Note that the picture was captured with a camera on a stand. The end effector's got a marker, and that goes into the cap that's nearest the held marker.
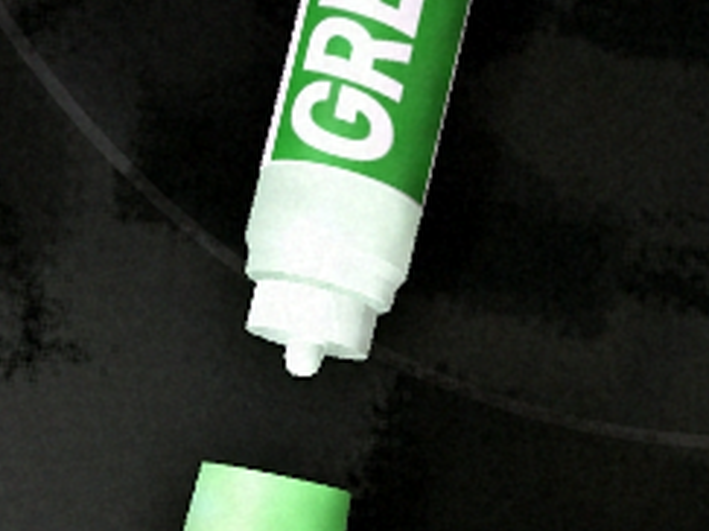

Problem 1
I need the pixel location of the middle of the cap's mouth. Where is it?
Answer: (277, 478)
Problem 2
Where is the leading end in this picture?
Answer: (299, 376)
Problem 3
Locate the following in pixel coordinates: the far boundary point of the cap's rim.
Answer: (277, 480)
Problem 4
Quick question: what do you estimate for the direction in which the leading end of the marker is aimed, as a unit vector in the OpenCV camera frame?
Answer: [-0.21, 0.97, -0.07]
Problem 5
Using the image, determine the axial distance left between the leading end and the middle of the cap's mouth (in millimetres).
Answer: 11.5 mm
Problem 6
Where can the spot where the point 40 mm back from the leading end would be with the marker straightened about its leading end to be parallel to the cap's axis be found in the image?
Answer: (373, 27)
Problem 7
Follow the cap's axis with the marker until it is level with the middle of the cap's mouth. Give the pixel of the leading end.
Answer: (277, 478)
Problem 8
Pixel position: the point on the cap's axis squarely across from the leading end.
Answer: (300, 373)
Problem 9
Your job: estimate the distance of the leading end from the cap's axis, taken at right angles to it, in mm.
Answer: 2.1 mm
